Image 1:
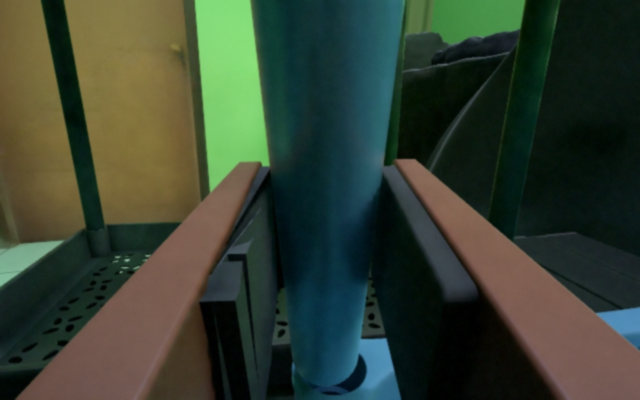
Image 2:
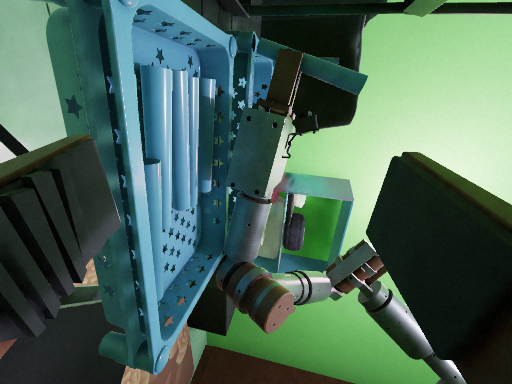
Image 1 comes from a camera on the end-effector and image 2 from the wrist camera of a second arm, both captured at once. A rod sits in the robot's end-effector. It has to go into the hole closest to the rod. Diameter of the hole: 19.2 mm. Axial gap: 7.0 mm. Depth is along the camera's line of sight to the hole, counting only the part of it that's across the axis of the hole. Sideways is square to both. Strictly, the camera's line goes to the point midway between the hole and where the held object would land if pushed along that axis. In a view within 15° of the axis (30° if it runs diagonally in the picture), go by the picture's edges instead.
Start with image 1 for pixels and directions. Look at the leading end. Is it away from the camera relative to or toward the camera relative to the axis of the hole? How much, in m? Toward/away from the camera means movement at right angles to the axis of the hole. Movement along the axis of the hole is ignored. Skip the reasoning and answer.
0.0040 m toward
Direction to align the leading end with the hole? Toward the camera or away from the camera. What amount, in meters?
0.0040 m away
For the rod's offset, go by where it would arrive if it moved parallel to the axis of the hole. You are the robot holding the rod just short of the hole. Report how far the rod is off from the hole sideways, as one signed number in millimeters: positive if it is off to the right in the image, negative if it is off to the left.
-2.1 mm
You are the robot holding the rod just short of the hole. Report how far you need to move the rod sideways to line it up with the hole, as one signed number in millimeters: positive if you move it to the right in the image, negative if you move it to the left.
+2.1 mm
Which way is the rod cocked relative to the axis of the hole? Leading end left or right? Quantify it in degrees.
0°
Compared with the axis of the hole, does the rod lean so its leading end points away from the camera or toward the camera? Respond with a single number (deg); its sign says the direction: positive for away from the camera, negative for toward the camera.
17
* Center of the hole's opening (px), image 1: (332, 365)
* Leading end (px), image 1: (325, 355)
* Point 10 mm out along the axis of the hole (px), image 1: (333, 336)
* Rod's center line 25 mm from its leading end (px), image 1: (325, 291)
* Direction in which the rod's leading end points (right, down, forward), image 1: [0.00, 0.84, 0.55]
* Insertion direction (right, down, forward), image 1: [-0.02, 0.96, 0.28]
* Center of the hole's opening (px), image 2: (254, 42)
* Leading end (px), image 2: (259, 45)
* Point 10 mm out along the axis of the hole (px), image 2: (262, 43)
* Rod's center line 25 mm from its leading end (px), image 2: (277, 52)
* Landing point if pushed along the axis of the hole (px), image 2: (253, 45)
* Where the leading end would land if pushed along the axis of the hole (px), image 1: (324, 376)
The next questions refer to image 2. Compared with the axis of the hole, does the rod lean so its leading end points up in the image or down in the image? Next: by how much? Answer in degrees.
15° up
